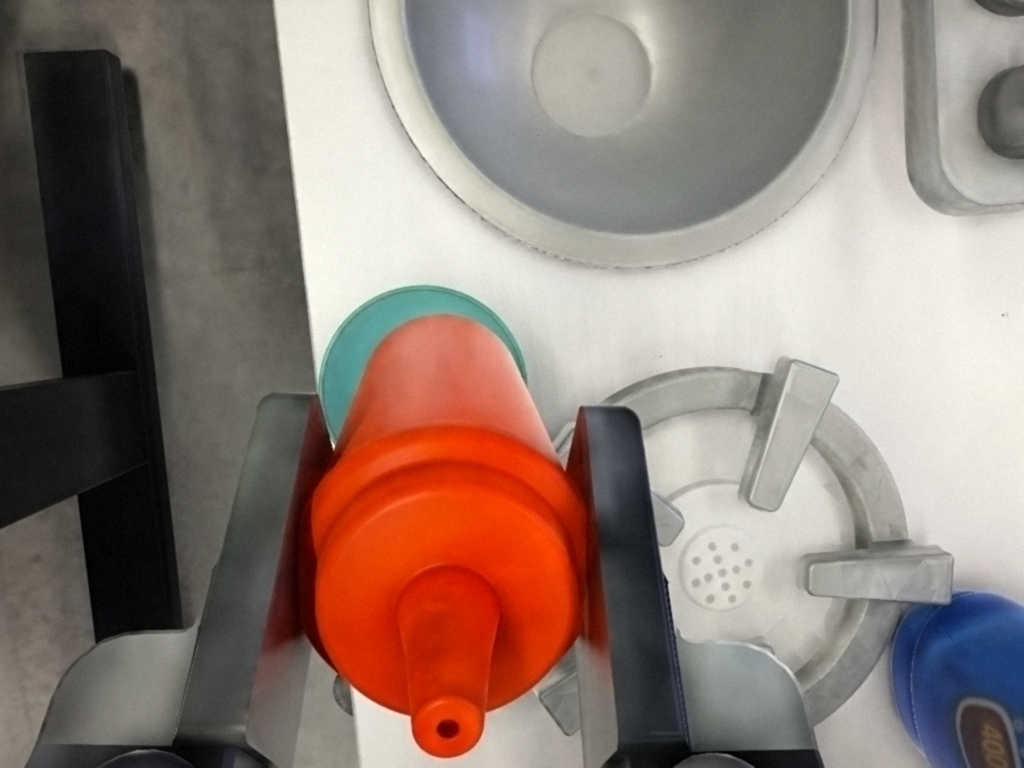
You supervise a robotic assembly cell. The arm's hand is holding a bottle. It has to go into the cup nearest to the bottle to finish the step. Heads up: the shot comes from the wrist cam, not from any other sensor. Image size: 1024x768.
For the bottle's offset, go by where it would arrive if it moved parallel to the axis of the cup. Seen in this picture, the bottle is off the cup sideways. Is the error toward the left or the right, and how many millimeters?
Toward the right, 4 mm
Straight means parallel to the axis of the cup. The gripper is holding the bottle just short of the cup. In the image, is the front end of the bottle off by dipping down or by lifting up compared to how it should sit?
up
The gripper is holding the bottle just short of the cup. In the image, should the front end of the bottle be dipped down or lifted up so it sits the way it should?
down
